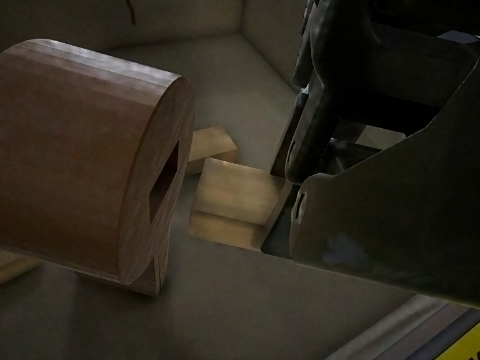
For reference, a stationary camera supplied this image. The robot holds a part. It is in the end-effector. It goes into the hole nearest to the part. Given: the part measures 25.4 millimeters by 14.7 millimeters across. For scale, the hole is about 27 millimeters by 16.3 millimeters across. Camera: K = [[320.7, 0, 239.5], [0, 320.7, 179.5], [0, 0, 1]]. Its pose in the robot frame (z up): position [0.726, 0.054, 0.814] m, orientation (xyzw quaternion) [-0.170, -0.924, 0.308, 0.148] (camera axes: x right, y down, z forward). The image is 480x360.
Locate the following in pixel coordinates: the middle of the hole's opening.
(165,180)
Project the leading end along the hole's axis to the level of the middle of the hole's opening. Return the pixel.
(165,186)
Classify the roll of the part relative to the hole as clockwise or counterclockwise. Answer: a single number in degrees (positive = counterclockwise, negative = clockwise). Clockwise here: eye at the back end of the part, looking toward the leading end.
-2
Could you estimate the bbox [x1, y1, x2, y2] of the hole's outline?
[149, 138, 179, 225]
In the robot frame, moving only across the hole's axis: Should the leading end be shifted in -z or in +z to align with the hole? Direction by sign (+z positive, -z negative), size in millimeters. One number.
3
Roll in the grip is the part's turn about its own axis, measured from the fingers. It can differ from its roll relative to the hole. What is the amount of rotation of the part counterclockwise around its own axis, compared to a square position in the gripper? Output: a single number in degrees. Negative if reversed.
-5
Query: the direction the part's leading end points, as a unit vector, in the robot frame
[0.84, -0.53, 0.02]
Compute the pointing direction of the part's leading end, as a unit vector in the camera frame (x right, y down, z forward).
[-0.97, -0.23, -0.06]
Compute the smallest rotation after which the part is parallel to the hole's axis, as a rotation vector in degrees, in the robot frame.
[1, 1, -4]
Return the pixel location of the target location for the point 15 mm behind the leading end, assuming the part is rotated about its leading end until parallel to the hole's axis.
(238,206)
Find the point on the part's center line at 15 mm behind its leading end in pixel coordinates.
(238,204)
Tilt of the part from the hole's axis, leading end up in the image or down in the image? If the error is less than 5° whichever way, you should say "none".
none
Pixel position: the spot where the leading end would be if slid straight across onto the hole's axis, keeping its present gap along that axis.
(197,189)
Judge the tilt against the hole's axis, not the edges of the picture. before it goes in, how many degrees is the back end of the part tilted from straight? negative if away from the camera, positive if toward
-3°
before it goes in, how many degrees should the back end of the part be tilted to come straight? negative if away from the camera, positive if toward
+3°
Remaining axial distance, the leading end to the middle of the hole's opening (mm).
11 mm
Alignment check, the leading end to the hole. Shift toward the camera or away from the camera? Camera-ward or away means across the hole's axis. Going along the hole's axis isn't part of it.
Toward
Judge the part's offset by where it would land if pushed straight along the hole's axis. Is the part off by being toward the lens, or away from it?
Away from the lens, 3 mm.
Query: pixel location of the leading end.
(196,194)
